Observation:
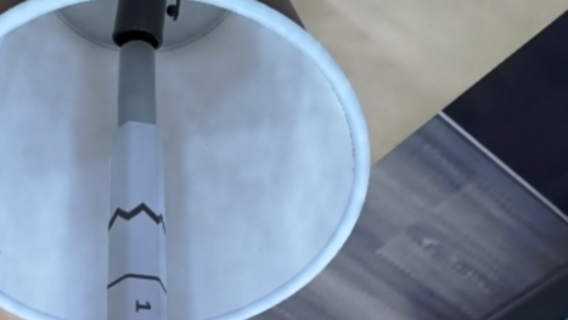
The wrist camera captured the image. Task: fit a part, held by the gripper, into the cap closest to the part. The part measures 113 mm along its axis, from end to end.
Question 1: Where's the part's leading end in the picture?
[137, 54]

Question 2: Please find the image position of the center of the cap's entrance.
[137, 41]

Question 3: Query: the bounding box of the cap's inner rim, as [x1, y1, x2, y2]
[116, 31, 158, 51]

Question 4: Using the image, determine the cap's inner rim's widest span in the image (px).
43 px

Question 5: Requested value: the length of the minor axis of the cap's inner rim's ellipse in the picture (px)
19 px

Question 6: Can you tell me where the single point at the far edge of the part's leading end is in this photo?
[136, 67]

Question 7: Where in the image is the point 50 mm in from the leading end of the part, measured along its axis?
[136, 225]

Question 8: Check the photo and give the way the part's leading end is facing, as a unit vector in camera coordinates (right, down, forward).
[-0.05, -0.70, 0.71]

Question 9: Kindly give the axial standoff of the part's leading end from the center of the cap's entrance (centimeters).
0.31 cm

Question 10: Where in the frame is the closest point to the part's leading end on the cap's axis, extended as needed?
[135, 52]

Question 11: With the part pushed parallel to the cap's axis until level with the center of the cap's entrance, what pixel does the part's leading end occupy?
[138, 42]

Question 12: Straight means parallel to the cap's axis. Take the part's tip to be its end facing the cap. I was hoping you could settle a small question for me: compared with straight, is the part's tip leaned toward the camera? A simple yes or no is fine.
No

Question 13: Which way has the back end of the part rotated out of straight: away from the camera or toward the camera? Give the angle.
Toward the camera, 21°

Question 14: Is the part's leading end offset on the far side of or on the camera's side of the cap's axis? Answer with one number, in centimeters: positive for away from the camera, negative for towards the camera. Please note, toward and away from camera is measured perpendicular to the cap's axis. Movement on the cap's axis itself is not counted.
0.05

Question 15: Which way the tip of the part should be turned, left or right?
It should be turned to the right.

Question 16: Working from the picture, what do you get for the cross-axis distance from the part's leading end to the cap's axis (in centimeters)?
0.06 cm
